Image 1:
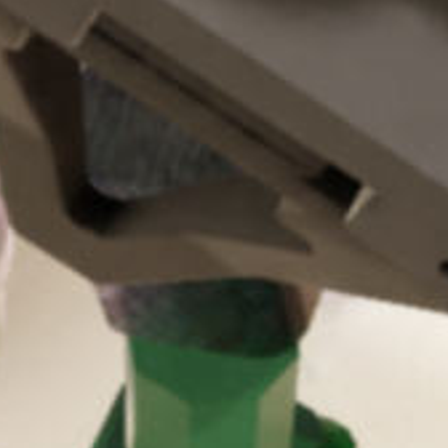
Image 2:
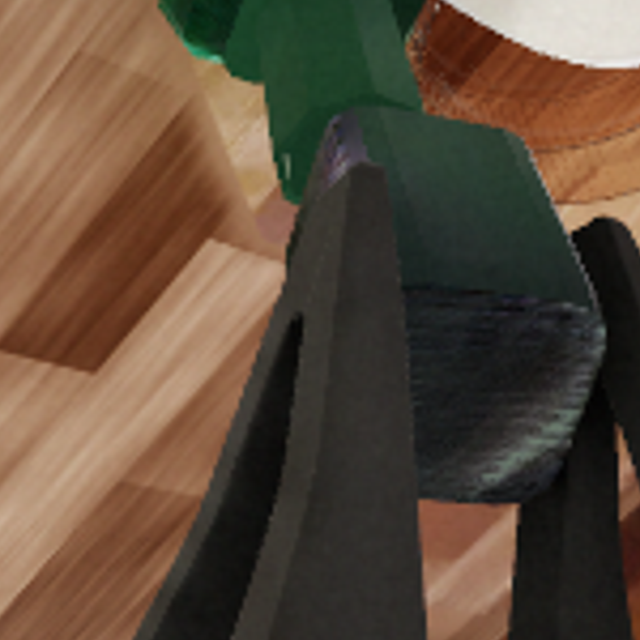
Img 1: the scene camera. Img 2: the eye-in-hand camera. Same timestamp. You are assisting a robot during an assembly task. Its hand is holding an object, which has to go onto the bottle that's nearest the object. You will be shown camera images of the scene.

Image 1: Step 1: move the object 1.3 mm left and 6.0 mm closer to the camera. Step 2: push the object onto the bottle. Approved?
Not yet. Tilt the object's tail end 13° right and 2° farther from the camera, pivoting on its leading end. Then make that move, and slide it straight on.
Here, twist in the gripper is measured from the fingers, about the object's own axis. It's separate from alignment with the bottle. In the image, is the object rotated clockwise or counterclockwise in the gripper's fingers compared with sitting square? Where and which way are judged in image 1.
counterclockwise
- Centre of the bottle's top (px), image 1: x=212, y=334
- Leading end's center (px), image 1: x=227, y=255
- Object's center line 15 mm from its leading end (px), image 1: x=204, y=183
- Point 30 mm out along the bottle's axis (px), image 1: x=220, y=185
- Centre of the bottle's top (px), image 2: x=355, y=157
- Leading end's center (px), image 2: x=409, y=210
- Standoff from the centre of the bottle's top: 9.4 mm
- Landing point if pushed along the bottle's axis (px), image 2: x=395, y=158
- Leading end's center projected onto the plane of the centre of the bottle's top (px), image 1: x=224, y=299
